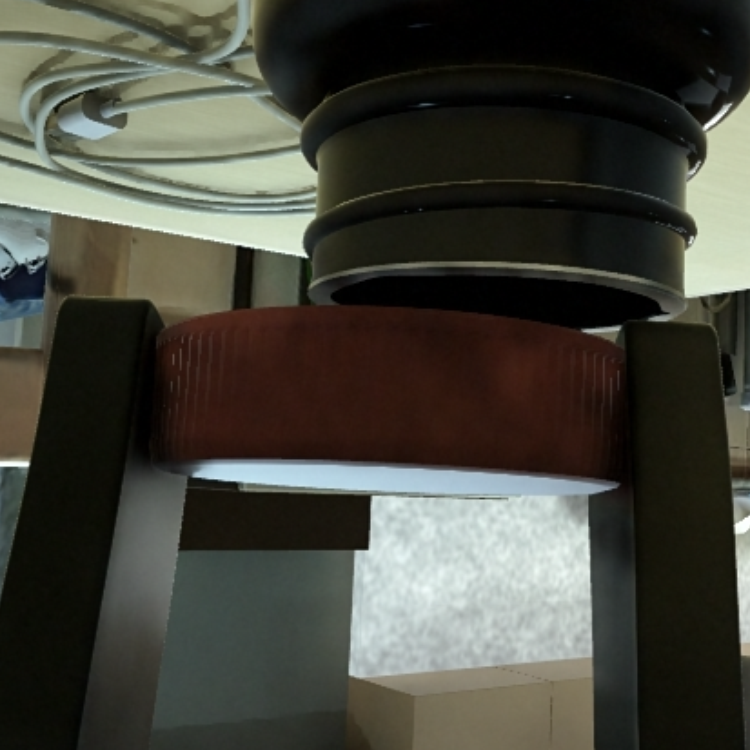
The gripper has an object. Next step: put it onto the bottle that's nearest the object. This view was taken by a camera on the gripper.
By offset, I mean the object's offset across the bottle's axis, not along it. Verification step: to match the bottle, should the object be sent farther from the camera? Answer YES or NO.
YES
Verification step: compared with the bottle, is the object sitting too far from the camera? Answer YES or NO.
NO
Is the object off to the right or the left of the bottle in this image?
The left
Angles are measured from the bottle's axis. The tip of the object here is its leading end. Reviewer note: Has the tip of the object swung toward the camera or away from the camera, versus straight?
The tip has swung 3° away from the camera.
